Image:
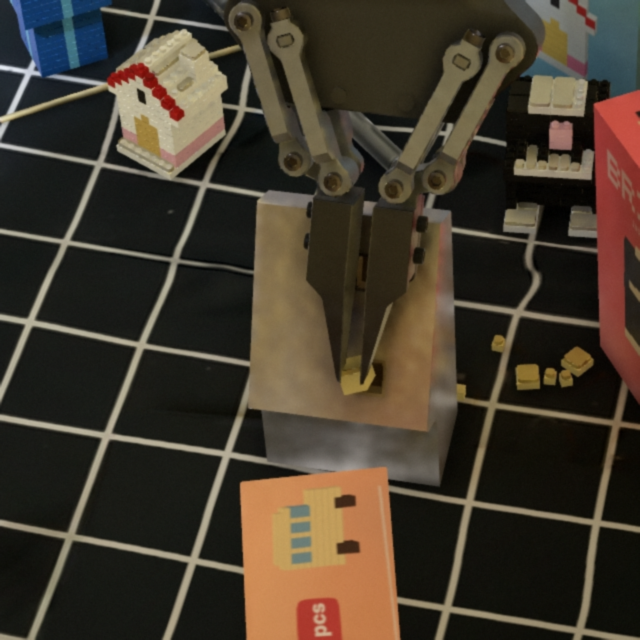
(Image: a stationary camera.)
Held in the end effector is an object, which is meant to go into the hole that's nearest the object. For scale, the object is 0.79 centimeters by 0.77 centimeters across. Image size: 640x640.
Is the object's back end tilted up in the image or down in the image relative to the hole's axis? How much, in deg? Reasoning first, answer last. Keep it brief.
Leading end at (360, 366)
10 mm back along its center line: (353, 379)
If it were straight, that would be at (353, 376)
The difference has a component of 2.7 px down in the image
At about 3.06 px/mm, that's 2.7 / 3.06 = 0.9 mm
Its back end leans asin(0.9 / 10) = 5° that way, so its leading end points up in the image
Answer: Down, 5°
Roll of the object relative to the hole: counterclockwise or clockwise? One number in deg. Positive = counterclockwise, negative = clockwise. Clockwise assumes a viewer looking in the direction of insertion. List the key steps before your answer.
Across its leading end, its midline runs from (356, 355) to (364, 378)
Matched to the hole, that would run from (360, 355) to (360, 378)
So it's rolled about 21° counterclockwise
Answer: 21
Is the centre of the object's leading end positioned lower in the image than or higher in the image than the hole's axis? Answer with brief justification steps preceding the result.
Leading end at (360, 366), hole at (367, 377)
Gap along the axis ≈ 1.5 mm
Pushed straight in, it lands at (361, 365)
Its miss has a component of 11.3 px up in the image
Scale that way ≈ 3.02 px/mm
Offset = 11.3 / 3.02 = 3.7 mm
Answer: Higher
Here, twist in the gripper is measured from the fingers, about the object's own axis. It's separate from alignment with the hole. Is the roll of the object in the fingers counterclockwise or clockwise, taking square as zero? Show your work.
Across its leading end, its midline runs from (356, 355) to (364, 378)
Square in the fingers, that would run from (361, 355) to (359, 378)
So it's rolled about 23° counterclockwise
Answer: Counterclockwise
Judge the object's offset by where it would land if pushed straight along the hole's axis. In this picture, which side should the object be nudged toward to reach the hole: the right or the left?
It should be nudged toward the right.
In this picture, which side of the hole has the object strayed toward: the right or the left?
It has strayed toward the left.
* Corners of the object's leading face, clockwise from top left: (345, 358), (368, 352), (375, 375), (353, 380)
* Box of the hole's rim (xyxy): [350, 359, 383, 394]
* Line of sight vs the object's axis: 27°
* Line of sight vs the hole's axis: 22°
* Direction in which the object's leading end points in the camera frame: [0.24, -0.37, 0.90]
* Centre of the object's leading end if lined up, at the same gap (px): (366, 378)
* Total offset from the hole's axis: 4.1 mm
